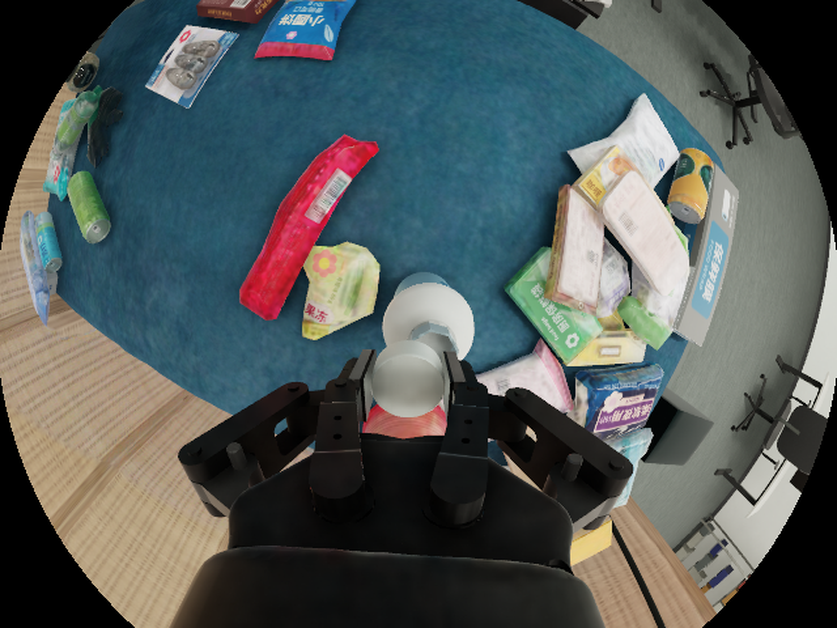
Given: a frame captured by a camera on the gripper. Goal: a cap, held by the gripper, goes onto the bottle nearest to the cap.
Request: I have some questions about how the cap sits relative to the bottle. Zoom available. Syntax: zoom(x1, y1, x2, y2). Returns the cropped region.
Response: zoom(330, 300, 500, 470)
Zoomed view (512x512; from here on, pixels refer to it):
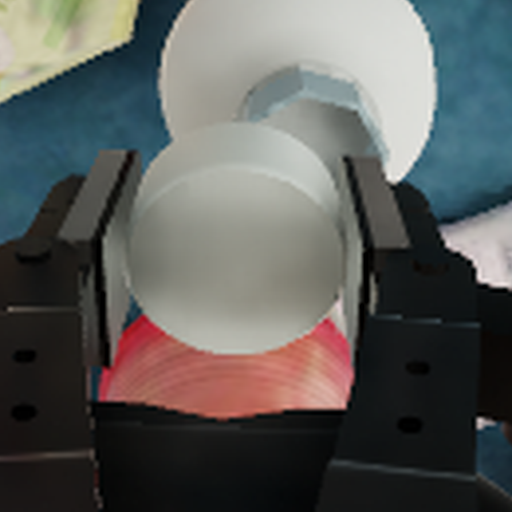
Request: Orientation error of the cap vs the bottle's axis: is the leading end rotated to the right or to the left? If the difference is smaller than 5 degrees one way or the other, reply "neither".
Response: neither
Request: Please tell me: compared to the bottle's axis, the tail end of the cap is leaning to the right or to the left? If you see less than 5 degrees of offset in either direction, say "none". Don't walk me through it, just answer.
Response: none
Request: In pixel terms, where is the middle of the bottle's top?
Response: [312, 163]
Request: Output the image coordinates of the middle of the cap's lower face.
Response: [237, 218]
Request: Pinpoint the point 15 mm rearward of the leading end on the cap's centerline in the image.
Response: [236, 261]
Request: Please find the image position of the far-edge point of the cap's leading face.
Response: [245, 304]
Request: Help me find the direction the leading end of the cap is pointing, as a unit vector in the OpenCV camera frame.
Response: [-0.02, -0.28, 0.96]
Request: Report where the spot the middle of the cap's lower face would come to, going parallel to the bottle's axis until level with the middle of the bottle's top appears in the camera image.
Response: [238, 175]
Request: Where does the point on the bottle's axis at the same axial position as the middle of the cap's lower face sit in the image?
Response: [319, 205]
